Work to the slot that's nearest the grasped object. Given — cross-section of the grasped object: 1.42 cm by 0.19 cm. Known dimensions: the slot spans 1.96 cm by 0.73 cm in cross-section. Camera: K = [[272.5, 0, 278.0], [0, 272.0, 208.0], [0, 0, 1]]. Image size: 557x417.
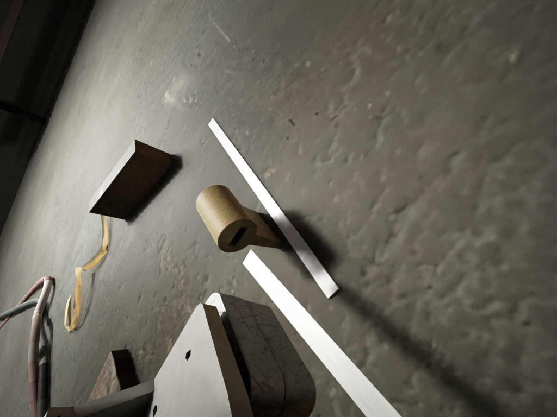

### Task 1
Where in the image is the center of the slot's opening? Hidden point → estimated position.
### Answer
[238, 236]
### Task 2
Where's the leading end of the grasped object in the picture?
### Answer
[247, 256]
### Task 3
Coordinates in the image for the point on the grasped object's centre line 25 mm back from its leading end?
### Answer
[262, 274]
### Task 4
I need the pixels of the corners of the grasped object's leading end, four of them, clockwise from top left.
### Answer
[250, 249], [252, 249], [244, 263], [242, 263]
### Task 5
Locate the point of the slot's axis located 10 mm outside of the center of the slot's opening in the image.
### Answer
[242, 243]
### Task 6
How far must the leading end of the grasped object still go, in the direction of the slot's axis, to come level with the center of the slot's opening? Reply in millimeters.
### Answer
25 mm
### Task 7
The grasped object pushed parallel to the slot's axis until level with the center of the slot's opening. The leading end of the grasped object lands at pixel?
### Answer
[235, 238]
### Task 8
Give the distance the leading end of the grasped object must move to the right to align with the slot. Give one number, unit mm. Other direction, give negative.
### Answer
3
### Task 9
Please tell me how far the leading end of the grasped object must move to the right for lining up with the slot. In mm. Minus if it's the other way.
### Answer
3
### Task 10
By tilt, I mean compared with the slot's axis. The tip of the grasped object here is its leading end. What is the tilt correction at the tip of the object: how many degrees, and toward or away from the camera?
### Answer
9° toward the camera
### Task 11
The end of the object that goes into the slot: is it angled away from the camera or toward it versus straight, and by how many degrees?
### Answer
Away from the camera, 9°
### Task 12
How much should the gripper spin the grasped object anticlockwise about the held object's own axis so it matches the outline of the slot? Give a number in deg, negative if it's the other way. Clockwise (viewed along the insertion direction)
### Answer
1
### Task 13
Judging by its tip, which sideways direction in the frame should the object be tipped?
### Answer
Right
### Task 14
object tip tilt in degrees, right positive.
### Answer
-5
